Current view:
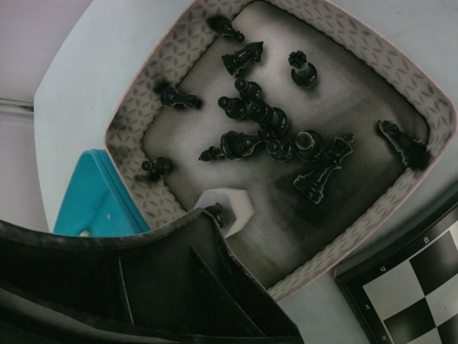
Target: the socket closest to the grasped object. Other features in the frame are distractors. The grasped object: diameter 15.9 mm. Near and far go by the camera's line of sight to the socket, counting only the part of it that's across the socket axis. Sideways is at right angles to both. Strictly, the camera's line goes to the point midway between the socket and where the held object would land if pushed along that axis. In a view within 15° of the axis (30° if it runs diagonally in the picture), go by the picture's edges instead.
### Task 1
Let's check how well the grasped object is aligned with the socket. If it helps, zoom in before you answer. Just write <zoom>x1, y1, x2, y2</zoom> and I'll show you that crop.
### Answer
<zoom>160, 170, 260, 270</zoom>
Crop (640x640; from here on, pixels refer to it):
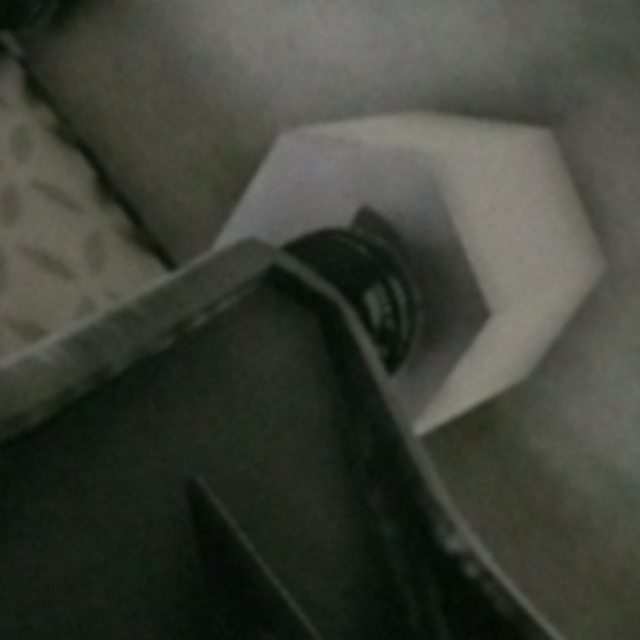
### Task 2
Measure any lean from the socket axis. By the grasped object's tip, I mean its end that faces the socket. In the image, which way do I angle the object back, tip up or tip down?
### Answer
Tip down
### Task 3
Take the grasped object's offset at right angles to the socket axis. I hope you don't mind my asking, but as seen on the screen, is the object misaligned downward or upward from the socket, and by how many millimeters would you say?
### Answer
Downward, 2.0 mm
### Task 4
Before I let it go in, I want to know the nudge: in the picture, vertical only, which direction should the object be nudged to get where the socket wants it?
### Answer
Up
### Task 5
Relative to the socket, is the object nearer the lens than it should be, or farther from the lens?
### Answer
Nearer
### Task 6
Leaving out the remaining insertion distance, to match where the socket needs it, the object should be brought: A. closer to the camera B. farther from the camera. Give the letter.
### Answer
B
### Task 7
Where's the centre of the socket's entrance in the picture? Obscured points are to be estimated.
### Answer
(341, 285)
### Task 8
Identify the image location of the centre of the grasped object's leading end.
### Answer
(346, 306)
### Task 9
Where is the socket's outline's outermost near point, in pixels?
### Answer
(414, 261)
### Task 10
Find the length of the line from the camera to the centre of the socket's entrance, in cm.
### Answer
14.4 cm
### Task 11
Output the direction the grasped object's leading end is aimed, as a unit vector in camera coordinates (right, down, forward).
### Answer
[0.42, -0.08, 0.90]
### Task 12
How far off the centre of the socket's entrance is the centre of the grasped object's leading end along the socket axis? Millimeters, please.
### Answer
1.6 mm
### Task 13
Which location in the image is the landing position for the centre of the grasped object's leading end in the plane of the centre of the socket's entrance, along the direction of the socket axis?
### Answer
(355, 303)
